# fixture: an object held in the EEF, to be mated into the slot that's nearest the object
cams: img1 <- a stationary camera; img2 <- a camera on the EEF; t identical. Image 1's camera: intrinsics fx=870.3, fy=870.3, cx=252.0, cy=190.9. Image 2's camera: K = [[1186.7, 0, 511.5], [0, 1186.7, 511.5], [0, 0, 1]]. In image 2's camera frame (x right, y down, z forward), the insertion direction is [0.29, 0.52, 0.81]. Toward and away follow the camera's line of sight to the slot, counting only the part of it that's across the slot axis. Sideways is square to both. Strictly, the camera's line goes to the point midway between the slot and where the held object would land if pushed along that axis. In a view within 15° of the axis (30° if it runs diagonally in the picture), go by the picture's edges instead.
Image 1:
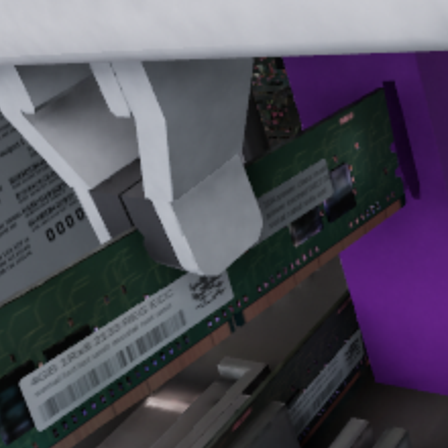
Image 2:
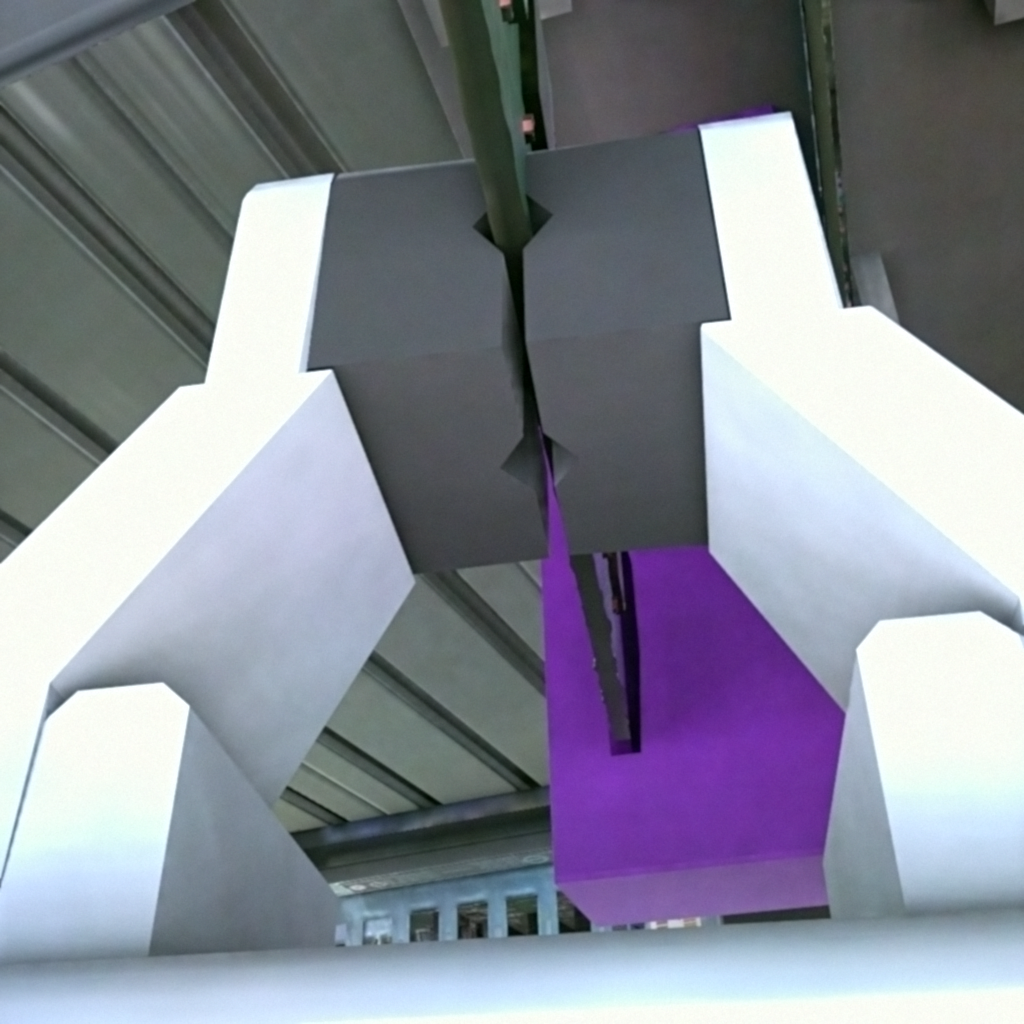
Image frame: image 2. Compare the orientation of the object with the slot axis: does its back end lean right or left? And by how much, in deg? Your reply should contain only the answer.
right, 6°

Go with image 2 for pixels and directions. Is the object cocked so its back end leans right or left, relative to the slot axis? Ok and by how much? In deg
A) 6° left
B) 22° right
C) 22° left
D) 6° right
D

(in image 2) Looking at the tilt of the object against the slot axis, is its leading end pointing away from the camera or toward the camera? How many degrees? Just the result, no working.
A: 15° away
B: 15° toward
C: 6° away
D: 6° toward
C

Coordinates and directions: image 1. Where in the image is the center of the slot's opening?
(401, 141)

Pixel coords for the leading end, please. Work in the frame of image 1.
(393, 147)

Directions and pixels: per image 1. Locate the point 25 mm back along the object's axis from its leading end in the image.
(328, 188)

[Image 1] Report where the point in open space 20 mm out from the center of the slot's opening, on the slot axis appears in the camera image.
(362, 178)

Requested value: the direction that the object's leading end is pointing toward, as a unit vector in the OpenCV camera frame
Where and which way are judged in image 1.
[0.68, -0.41, 0.60]

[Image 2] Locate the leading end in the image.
(611, 608)

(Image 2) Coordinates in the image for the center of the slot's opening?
(617, 621)

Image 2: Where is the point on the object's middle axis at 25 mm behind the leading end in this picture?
(591, 496)

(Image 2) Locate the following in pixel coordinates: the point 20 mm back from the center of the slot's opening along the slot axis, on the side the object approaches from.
(575, 534)

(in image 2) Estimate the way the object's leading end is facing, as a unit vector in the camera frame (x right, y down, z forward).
[0.15, 0.49, 0.86]

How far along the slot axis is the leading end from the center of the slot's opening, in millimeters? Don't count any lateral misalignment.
4 mm

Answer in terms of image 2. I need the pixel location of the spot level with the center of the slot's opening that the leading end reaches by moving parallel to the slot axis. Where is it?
(619, 623)

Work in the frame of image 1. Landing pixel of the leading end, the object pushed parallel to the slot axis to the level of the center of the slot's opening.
(400, 140)
